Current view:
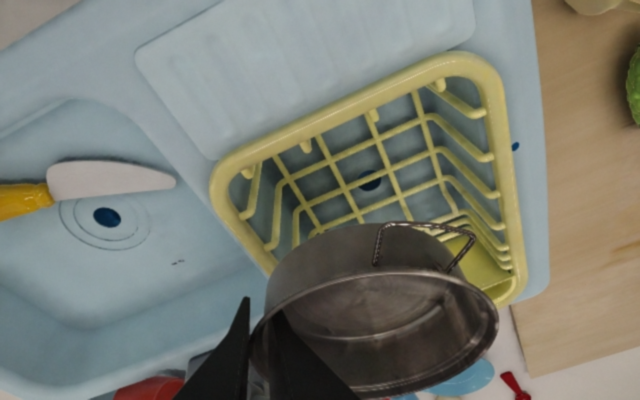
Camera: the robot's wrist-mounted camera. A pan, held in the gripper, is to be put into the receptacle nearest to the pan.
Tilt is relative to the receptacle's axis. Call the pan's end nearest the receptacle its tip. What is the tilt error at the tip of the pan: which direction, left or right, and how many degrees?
Right, 3°
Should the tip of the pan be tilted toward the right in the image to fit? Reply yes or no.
no
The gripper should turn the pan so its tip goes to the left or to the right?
So the tip goes to the left.
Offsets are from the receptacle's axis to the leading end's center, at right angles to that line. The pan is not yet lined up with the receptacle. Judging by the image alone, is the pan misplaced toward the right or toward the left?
Toward the left
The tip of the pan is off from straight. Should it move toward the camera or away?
away
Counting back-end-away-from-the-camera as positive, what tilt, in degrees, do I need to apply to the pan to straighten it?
-3 degrees
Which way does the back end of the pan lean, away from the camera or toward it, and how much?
Away from the camera, 3 degrees.
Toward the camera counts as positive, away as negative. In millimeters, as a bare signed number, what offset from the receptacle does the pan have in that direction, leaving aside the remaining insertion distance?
16
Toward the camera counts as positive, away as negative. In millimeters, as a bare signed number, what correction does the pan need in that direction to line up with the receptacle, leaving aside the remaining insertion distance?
-16
